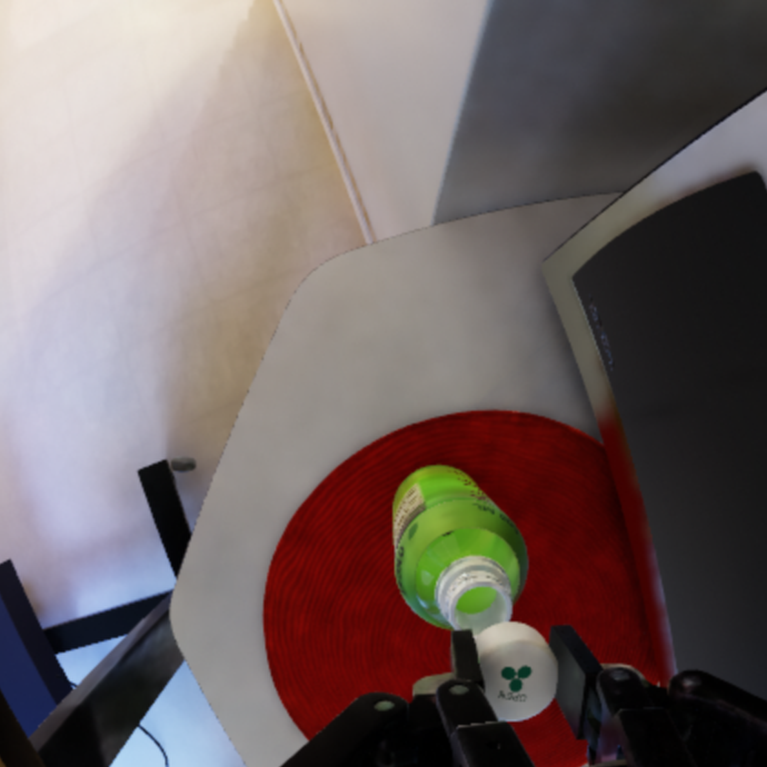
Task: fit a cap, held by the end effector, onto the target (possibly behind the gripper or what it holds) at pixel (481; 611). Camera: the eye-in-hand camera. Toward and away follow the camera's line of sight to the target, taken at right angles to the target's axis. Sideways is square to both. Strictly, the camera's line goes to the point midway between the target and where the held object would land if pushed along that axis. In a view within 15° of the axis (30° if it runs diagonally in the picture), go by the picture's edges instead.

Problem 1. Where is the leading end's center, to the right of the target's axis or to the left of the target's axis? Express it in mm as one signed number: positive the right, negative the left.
2

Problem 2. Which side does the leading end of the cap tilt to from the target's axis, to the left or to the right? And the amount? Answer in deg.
right, 0.3 degrees

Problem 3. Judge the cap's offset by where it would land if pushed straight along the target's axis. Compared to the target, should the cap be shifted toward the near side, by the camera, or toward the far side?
Toward the near side, 9 mm.

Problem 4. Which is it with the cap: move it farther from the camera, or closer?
Move it closer to the camera, 9 mm.

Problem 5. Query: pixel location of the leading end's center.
(507, 661)

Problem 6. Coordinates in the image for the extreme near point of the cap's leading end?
(491, 624)

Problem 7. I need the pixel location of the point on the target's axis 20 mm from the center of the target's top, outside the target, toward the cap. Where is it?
(490, 633)

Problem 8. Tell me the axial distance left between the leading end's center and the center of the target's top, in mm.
27 mm

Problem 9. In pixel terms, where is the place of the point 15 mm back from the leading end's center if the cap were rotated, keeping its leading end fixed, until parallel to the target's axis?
(516, 683)

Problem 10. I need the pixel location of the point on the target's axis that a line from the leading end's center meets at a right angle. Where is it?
(494, 642)

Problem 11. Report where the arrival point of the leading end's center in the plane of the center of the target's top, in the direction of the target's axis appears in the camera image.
(493, 628)

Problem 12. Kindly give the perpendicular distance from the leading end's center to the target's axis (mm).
9 mm
